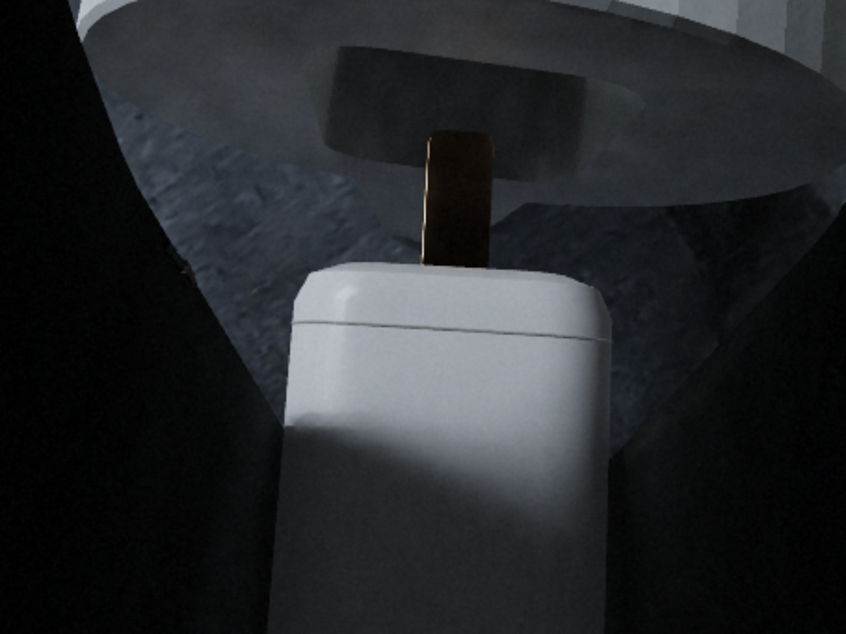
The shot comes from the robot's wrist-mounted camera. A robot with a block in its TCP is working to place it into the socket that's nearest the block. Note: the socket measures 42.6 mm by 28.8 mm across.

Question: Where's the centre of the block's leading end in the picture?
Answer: [459, 147]
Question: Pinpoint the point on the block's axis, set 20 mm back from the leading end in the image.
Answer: [448, 351]
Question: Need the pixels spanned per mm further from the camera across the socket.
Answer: 2.5
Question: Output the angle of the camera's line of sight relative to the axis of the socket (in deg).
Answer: 76°
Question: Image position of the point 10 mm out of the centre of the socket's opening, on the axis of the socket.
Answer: [446, 228]
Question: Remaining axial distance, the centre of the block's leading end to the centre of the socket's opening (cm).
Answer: 0.2 cm
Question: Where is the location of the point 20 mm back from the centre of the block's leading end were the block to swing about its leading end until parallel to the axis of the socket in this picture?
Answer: [433, 350]
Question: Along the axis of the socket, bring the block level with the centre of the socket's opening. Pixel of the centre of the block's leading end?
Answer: [461, 132]
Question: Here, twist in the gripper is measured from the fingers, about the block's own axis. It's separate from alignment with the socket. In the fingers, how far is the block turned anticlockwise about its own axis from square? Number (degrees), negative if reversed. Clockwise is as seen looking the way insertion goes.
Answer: 0
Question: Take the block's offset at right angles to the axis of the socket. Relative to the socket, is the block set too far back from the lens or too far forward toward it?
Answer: Too far back from the lens, 2 mm.
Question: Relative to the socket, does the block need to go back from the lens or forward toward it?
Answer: Forward toward the lens, 2 mm.
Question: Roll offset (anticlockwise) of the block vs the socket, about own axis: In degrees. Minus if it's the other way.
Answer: 3
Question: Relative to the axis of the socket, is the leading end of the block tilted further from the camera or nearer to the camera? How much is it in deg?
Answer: 0°
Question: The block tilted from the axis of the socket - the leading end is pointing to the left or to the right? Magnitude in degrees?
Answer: left, 4°
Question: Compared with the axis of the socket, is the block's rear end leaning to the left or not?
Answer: no
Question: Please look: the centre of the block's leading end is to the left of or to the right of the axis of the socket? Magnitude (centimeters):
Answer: 0.0 cm
